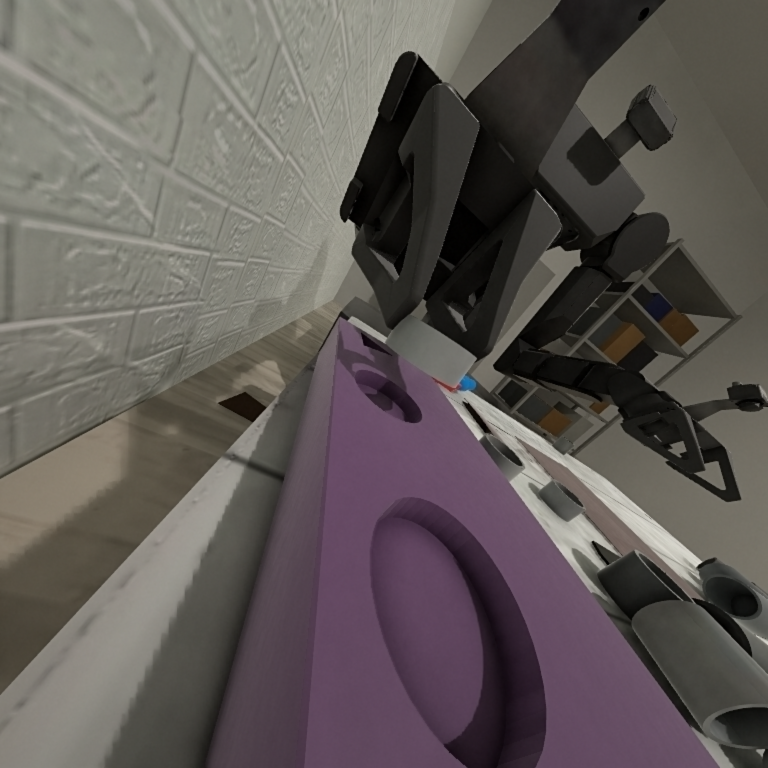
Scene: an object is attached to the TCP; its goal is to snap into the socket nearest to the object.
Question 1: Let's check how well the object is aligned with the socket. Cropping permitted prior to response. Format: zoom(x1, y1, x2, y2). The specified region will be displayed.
zoom(330, 300, 490, 460)
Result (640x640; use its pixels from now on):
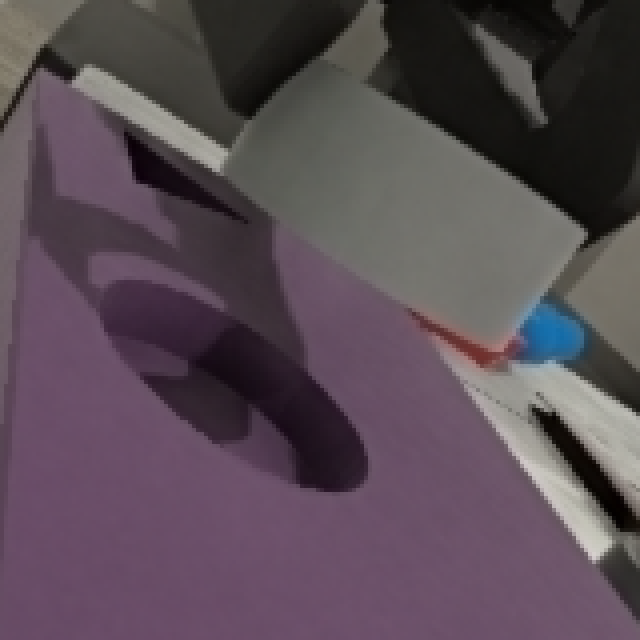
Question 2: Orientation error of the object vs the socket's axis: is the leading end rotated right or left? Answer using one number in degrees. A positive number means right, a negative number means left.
+3
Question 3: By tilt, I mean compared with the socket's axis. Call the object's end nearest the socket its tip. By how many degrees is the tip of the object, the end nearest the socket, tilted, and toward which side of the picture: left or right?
3° to the right
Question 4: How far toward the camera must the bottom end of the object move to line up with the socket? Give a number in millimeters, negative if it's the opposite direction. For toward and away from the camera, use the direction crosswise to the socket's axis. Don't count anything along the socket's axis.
+0.9
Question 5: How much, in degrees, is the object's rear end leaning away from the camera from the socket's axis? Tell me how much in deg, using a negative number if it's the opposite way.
+5
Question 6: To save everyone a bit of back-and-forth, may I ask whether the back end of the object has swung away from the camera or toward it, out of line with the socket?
Away
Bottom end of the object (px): [360, 255]
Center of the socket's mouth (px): [237, 377]
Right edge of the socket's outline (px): [368, 474]
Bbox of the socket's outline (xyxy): [98, 279, 368, 492]
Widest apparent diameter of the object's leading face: 335 px
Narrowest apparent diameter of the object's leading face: 31 px
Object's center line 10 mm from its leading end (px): [430, 151]
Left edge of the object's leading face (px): [222, 166]
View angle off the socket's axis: 70 degrees
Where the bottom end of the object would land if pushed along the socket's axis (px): [260, 389]
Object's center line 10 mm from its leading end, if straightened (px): [435, 154]
